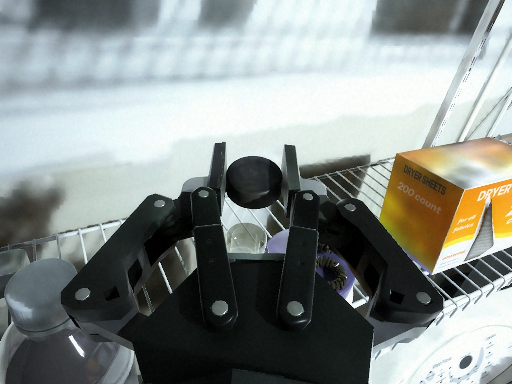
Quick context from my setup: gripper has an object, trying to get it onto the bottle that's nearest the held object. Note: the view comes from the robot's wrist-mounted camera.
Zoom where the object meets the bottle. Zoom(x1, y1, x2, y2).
zoom(170, 180, 320, 330)
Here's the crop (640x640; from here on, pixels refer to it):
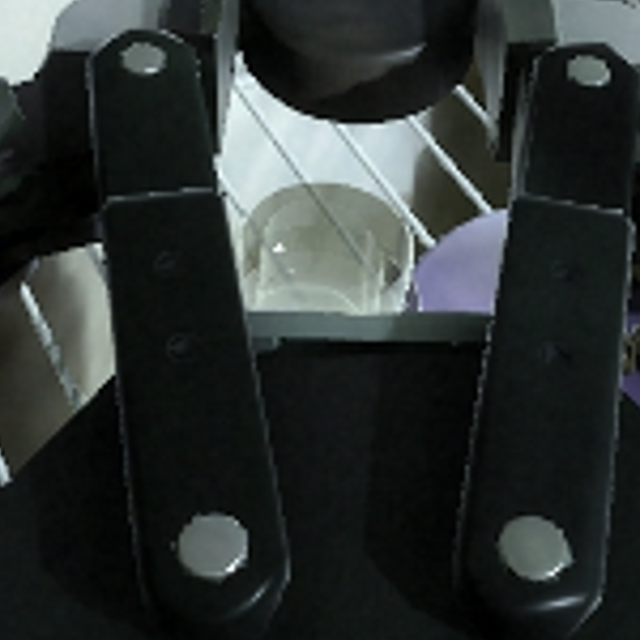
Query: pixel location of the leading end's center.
(356, 36)
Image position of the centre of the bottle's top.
(328, 235)
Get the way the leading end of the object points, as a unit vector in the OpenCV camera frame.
[-0.04, 0.69, 0.72]
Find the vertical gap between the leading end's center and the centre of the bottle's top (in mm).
33.2 mm
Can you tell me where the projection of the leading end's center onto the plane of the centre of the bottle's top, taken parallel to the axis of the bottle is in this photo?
(329, 225)
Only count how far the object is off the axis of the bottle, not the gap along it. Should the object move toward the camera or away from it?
toward
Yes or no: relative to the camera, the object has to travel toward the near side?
Yes
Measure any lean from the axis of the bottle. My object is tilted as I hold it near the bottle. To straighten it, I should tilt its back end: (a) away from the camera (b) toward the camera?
a
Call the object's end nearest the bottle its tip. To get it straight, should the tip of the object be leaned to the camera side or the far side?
Lean it 10° to the camera side.
